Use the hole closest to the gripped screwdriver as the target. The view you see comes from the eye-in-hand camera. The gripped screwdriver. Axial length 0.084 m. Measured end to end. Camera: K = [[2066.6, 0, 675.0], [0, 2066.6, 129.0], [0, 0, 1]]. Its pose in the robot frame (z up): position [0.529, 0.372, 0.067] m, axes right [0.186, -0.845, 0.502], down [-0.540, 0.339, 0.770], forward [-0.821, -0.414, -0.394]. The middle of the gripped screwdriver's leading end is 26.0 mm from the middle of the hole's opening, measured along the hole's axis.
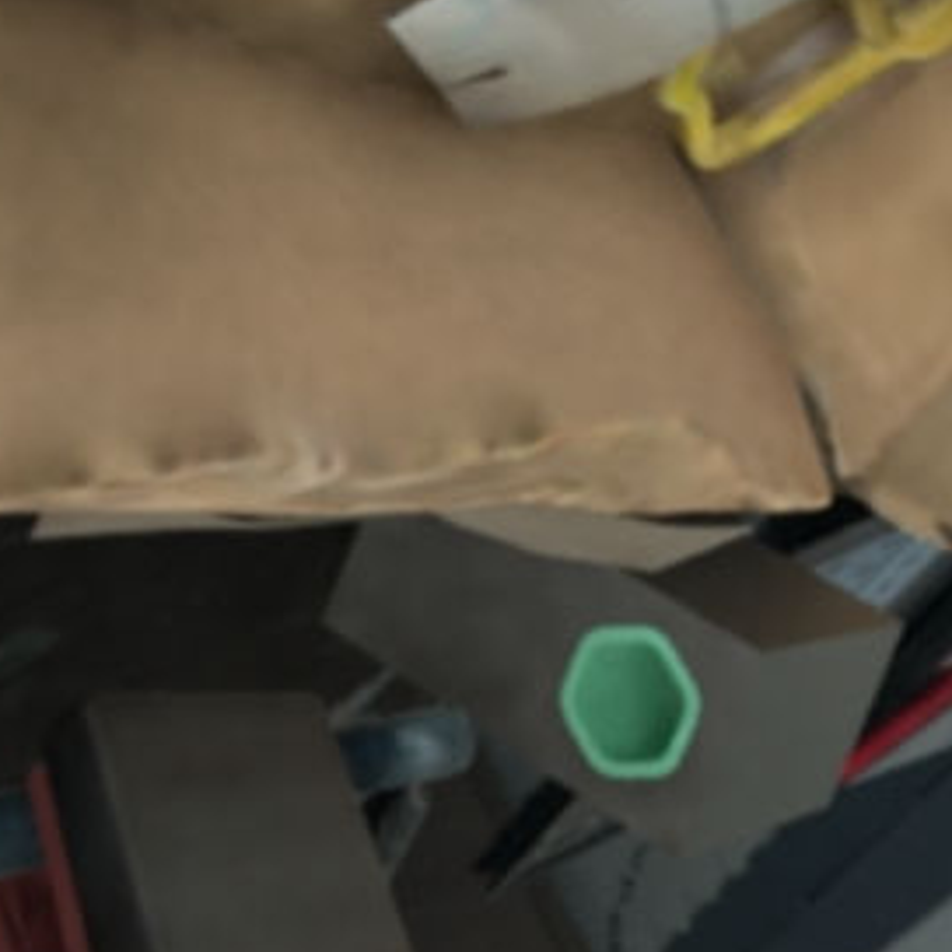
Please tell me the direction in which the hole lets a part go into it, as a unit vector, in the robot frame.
[-0.69, -0.72, 0.00]
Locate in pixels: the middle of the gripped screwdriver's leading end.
(460, 737)
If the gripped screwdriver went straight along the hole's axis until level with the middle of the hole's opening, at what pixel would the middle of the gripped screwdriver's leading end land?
(636, 698)
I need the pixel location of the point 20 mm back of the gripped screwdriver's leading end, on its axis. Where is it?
(259, 778)
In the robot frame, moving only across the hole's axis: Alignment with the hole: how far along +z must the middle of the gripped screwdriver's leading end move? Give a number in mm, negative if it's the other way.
-0.2
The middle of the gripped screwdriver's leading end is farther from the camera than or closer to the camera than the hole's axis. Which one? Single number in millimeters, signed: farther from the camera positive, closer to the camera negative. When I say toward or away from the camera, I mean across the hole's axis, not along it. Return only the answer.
-0.8
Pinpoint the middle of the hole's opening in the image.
(628, 701)
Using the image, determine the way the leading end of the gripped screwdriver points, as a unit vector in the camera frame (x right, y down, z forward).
[0.58, 0.10, 0.81]
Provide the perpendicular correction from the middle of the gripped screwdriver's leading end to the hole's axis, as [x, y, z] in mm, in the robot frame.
[-0.6, 0.6, -0.2]
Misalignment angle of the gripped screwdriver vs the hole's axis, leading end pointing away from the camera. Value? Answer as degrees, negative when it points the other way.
-6
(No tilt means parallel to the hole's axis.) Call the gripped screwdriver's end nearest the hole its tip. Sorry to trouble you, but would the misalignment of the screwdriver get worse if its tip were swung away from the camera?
No
